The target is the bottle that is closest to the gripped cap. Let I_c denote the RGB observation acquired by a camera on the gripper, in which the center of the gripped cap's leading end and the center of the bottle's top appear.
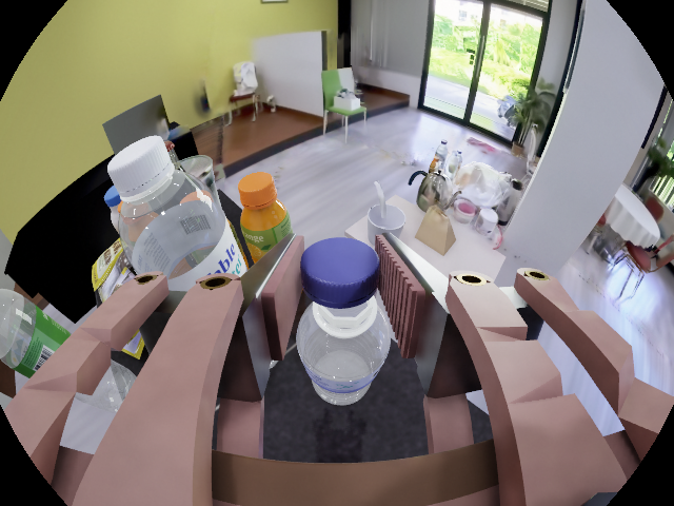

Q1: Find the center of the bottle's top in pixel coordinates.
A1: (345, 295)
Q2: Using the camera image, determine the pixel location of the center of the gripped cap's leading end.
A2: (339, 280)
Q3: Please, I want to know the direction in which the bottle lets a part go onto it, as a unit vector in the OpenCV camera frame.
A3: [0.01, 0.65, 0.76]
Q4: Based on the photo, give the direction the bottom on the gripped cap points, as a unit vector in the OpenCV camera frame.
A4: [0.01, 0.81, 0.58]
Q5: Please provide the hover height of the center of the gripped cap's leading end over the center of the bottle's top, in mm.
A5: 11.7
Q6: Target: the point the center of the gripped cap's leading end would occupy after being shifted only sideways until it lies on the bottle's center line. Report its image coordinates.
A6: (346, 280)
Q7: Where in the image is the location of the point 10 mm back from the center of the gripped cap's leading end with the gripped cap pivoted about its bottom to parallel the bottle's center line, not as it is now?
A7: (340, 265)
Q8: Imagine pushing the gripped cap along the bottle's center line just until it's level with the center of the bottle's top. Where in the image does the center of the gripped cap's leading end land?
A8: (339, 295)
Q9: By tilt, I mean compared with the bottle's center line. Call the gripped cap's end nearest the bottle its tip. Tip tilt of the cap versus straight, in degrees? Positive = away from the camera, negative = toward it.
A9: -14°
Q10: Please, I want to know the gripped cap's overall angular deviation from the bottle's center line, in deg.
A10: 14
